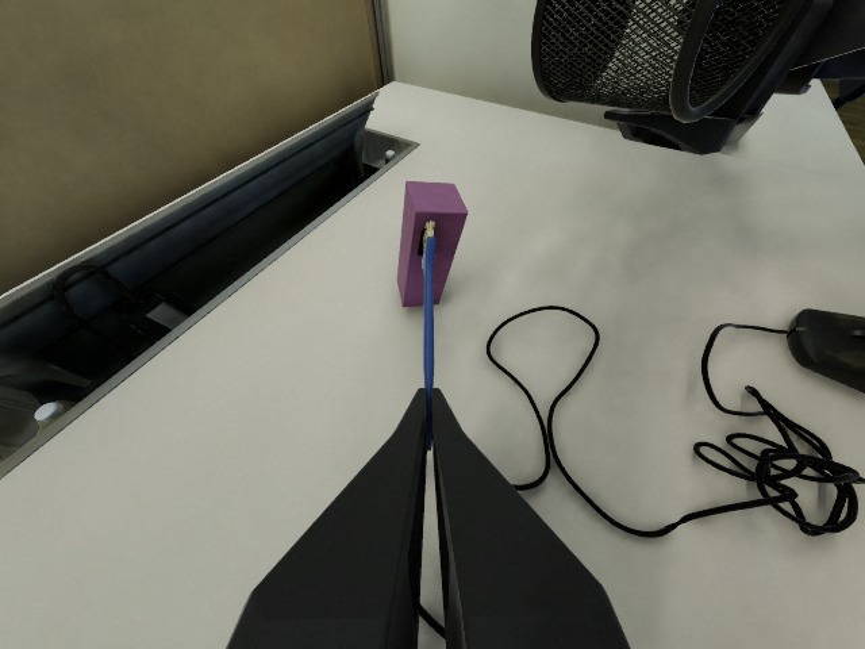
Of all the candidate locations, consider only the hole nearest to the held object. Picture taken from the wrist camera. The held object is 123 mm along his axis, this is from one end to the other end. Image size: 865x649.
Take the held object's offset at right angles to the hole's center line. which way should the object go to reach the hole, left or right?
left
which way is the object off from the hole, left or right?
right
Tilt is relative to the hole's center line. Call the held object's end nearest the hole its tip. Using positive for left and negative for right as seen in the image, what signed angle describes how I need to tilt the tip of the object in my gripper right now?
12°
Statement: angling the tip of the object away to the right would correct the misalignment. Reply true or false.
false
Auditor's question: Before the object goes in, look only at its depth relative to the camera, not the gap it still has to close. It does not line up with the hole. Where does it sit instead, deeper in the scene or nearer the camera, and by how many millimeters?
Nearer the camera, 7.9 mm
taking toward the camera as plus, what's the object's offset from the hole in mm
+7.9 mm
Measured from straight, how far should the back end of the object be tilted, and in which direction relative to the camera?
4°, away from the camera
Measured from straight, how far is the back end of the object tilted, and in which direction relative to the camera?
4°, toward the camera
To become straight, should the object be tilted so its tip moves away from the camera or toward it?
It should be tilted so its tip moves toward the camera.
